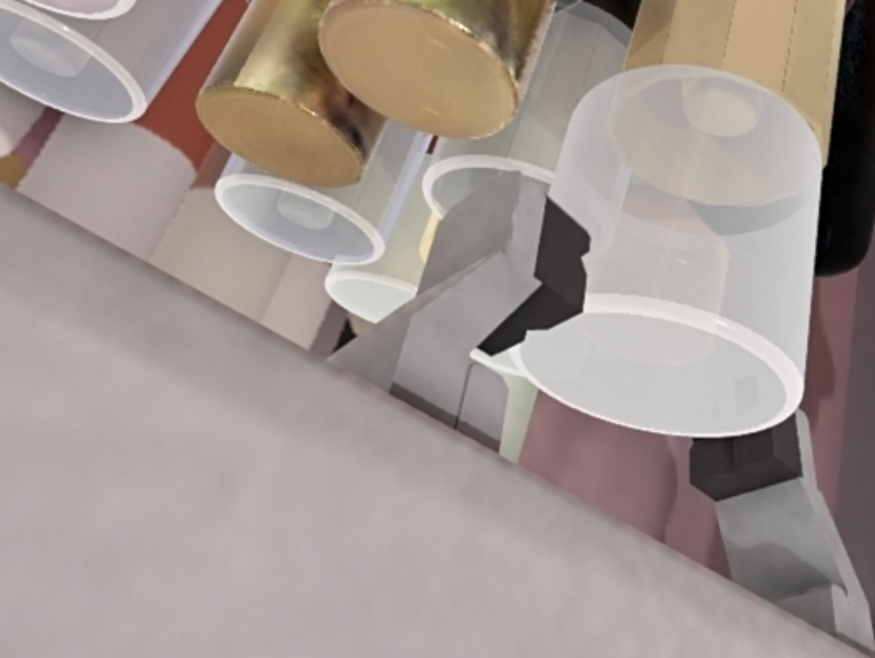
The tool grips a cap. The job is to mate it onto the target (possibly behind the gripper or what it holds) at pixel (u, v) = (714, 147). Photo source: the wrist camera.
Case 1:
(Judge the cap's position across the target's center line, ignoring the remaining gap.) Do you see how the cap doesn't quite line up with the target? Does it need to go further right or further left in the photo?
It needs to go further right.
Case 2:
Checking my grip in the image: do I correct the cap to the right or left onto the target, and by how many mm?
Right, 4 mm
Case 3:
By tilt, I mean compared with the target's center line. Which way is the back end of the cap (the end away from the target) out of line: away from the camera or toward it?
Toward it
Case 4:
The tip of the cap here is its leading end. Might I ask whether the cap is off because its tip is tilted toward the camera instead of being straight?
No
